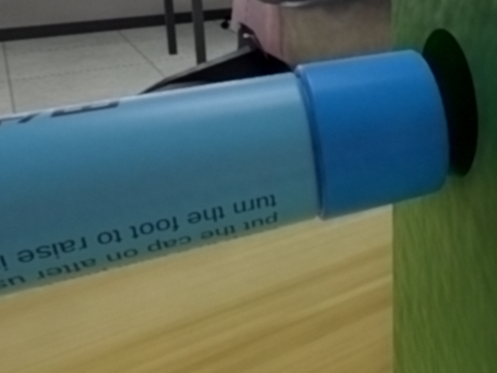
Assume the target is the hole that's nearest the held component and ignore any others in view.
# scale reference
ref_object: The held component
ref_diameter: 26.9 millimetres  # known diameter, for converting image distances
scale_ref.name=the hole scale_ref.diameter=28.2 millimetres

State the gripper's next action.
Swing the held component's rear end 3 degrees toward the top of the picture, pivoting on its leading end. Shift the held component 2.6 mm toward the top of the picture and 0.9 mm toward the viewer. Then slide it straight in.
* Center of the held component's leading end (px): (422, 120)
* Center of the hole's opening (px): (445, 103)
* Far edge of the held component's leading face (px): (403, 122)
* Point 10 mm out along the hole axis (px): (393, 110)
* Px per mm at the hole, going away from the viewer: 2.0
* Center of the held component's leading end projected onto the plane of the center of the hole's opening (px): (445, 117)
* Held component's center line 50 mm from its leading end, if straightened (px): (105, 165)
